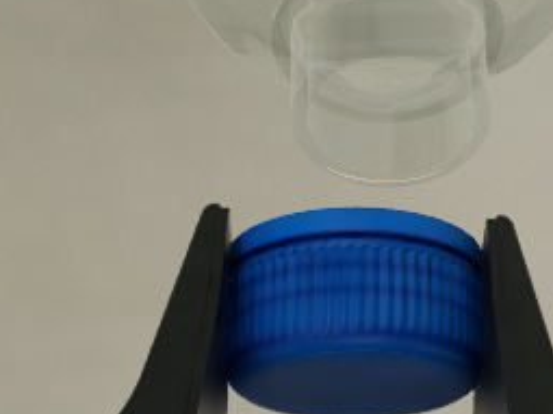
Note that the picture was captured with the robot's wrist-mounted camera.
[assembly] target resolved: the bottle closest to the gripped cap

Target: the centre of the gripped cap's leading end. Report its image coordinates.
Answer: (354, 259)
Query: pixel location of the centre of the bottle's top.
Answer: (391, 120)
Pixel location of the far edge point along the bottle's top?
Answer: (392, 189)
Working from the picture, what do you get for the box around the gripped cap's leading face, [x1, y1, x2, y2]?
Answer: [225, 206, 483, 304]
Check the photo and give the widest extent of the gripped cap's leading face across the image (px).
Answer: 258 px
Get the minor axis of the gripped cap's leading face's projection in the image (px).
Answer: 99 px
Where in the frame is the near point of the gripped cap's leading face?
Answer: (350, 206)
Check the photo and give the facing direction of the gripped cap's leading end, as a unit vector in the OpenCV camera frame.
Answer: [-0.03, -0.92, 0.39]
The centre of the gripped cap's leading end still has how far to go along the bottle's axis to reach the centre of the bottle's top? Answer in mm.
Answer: 20.8 mm
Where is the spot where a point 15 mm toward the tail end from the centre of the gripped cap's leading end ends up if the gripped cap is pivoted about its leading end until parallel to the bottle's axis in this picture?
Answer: (356, 357)
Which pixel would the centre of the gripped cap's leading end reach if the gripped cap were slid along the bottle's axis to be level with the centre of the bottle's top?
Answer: (352, 140)
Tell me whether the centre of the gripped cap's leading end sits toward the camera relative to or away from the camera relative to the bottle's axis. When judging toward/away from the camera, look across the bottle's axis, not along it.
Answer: away
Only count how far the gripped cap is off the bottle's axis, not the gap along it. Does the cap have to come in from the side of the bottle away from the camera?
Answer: Yes
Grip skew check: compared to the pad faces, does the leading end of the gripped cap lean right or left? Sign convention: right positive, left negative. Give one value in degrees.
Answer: -2
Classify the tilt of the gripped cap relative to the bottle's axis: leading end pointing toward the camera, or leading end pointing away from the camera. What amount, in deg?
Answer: toward, 17°
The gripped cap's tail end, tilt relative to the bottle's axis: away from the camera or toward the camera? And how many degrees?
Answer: away, 17°
